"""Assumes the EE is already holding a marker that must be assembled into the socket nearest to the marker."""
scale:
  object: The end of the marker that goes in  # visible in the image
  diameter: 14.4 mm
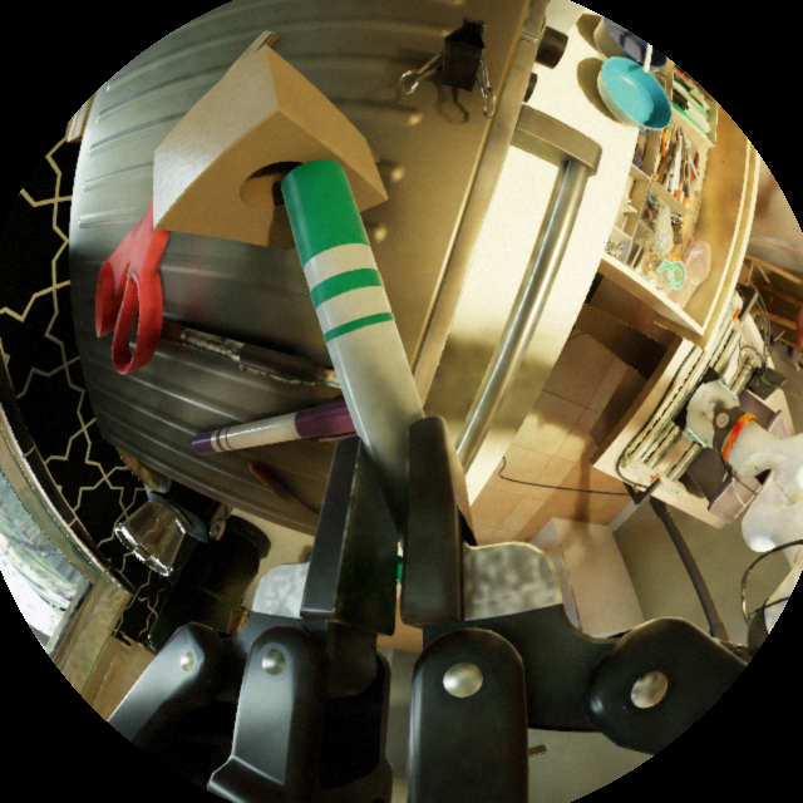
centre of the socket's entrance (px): [277, 186]
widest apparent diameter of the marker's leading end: 65 px
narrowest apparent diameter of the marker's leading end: 35 px
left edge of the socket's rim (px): [240, 199]
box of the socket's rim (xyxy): [239, 161, 315, 207]
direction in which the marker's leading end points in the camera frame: [-0.31, -0.94, -0.16]
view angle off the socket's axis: 54°
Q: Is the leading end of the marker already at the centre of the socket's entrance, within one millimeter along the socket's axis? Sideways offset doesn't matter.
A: yes
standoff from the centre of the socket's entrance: 0.3 mm
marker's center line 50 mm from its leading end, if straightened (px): [376, 391]
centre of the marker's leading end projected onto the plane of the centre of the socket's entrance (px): [312, 178]
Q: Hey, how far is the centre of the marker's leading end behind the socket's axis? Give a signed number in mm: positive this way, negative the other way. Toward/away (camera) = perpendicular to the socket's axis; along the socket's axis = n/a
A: 0.9
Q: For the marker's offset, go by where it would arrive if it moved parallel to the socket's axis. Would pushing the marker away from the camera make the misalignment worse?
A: Yes
